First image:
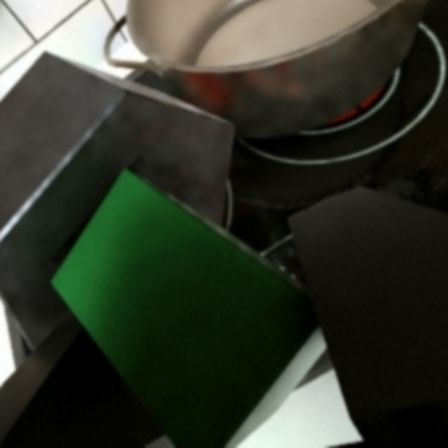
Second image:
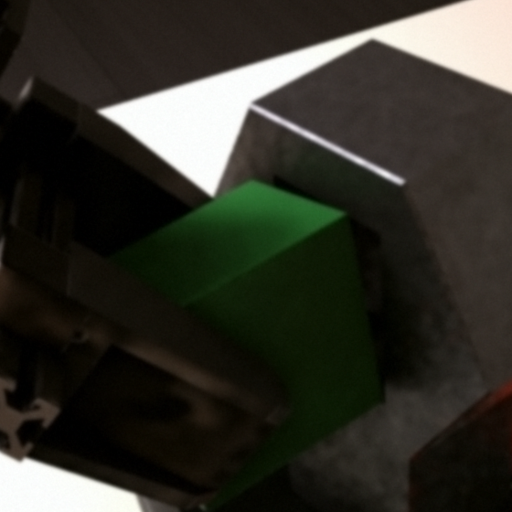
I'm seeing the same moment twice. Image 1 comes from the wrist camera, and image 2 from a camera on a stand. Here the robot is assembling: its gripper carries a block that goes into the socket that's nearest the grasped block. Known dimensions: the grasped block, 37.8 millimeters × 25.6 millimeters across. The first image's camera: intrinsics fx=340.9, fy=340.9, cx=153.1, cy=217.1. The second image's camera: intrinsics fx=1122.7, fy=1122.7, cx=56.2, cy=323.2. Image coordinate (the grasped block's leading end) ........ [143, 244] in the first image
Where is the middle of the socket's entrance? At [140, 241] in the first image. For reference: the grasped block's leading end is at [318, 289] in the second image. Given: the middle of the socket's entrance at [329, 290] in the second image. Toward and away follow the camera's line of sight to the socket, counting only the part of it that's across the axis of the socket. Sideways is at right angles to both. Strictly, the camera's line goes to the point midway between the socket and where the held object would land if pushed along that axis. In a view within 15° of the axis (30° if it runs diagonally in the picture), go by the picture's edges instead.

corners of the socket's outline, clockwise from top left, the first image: [139, 154], [200, 229], [141, 301], [49, 260]
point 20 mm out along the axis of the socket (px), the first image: [202, 295]
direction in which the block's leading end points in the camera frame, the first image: [-0.64, -0.51, 0.58]
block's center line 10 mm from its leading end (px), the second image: [273, 315]
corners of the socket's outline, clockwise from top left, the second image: [272, 173], [380, 234], [385, 405], [289, 336]
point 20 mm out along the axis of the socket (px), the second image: [241, 344]
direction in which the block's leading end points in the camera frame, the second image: [0.84, -0.46, 0.29]
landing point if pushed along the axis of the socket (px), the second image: [329, 282]
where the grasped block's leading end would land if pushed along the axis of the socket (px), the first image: [136, 238]
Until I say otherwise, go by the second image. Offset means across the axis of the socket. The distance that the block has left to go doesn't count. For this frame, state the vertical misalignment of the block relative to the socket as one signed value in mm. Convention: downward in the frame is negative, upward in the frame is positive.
+1.3 mm
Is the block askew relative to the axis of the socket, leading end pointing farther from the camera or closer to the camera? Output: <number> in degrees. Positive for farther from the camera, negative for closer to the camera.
0
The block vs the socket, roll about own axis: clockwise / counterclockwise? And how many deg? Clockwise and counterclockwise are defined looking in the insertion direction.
11° counterclockwise
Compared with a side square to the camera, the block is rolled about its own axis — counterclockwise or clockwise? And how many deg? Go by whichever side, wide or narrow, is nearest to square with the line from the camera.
35° clockwise
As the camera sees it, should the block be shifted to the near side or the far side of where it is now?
the far side
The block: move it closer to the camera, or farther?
Farther
